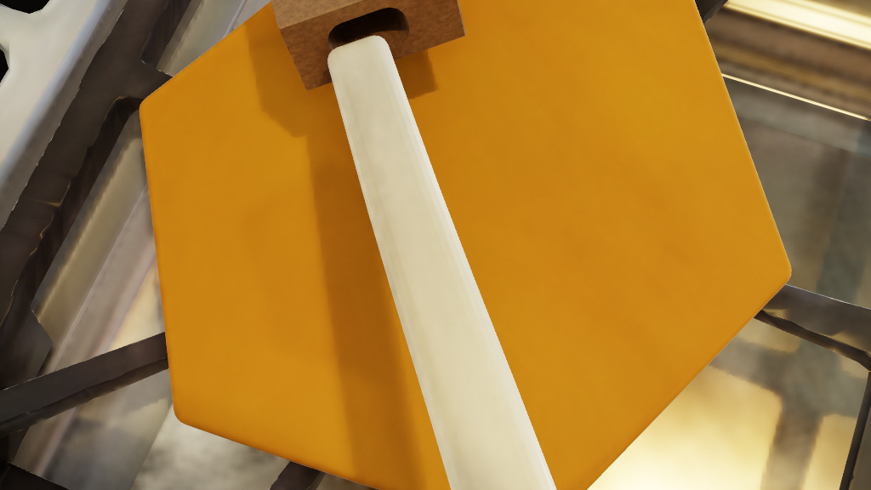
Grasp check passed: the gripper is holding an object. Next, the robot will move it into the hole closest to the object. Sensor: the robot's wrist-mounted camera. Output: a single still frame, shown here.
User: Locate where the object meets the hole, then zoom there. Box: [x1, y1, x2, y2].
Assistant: [170, 0, 460, 290]
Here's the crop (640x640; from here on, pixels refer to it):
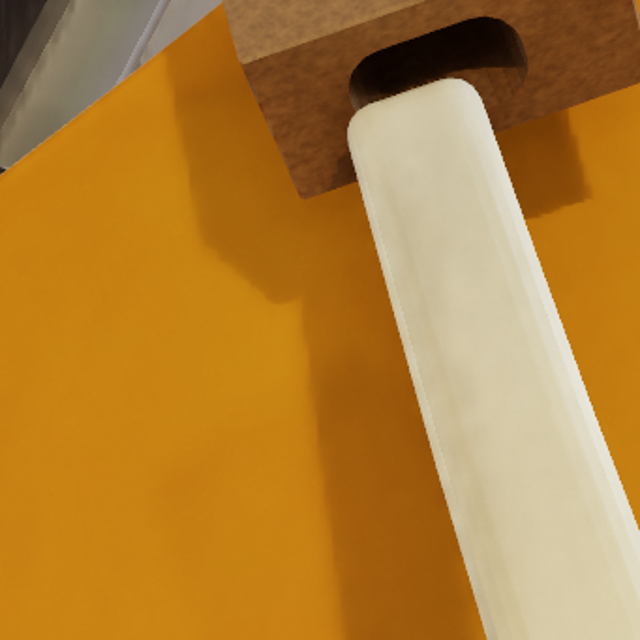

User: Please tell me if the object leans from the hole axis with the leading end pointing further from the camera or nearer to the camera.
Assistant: further

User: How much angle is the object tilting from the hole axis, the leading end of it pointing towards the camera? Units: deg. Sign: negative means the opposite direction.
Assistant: -10

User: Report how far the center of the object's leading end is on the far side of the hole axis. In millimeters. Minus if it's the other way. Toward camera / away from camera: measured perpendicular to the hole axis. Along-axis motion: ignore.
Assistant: -2
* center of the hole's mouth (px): (439, 78)
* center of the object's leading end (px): (411, 110)
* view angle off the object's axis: 34°
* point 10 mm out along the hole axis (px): (461, 140)
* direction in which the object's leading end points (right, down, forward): [-0.23, -0.68, 0.69]
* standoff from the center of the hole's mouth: 5 mm
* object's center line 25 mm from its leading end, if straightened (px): (467, 276)
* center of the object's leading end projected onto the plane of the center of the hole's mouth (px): (399, 76)
